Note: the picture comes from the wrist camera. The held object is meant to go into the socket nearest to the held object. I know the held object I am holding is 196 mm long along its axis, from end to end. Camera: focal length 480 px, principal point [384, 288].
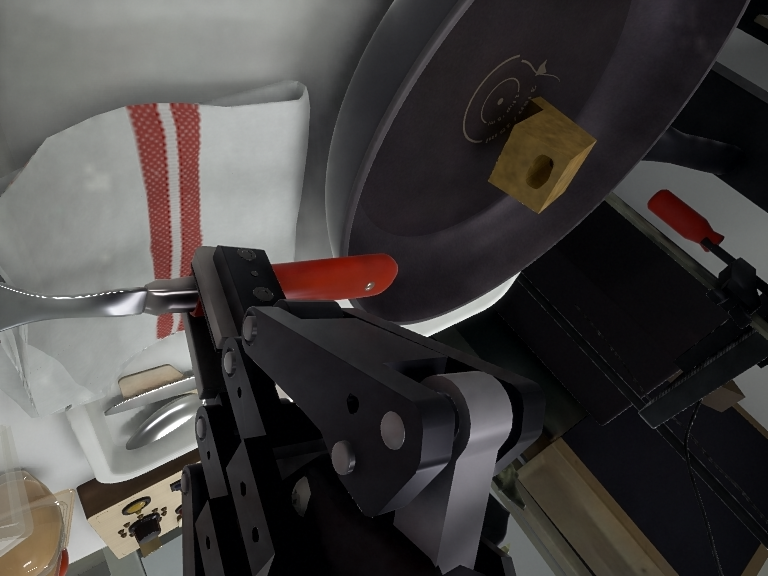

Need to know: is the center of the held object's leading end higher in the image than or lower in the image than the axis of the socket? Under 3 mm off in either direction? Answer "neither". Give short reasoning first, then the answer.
Leading end at [392, 273], socket at [539, 172]
Gap along the axis ≈ 151.6 mm
Pushed straight in, it lands at [538, 169]
Its miss has a component of 2.7 px toward the top of the picture
Scale that way ≈ 1.55 px/mm
Offset = 2.7 / 1.55 = 1.7 mm
Final answer: neither
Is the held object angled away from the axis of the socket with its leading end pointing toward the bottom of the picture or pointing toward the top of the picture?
Down
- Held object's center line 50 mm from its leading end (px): [295, 284]
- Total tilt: 21 deg
